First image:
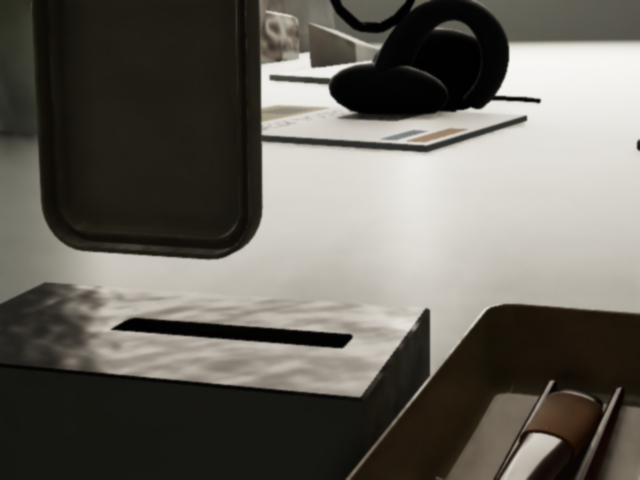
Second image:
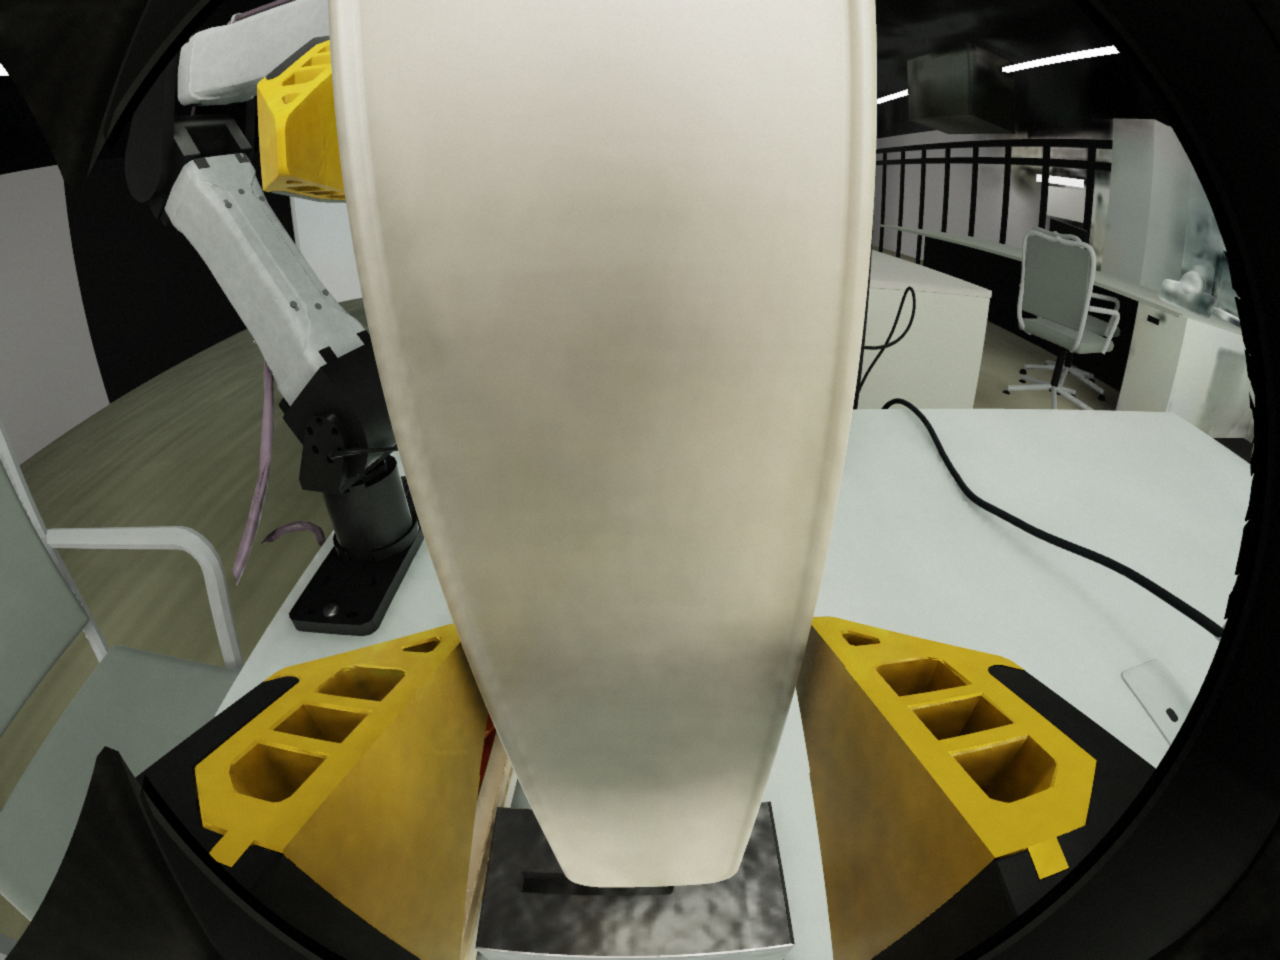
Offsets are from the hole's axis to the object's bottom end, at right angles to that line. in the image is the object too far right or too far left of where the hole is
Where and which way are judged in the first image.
too far left
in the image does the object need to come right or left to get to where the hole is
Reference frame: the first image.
right
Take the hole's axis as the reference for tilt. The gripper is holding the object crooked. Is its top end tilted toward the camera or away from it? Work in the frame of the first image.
away
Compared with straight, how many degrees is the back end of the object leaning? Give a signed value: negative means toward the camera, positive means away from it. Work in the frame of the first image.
+3°
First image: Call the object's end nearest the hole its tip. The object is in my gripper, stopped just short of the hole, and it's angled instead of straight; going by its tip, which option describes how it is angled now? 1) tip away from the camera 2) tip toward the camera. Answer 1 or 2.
2
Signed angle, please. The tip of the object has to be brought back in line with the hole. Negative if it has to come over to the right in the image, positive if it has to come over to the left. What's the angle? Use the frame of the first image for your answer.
-2°
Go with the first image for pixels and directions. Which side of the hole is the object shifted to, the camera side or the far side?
The far side, 12.6 mm.
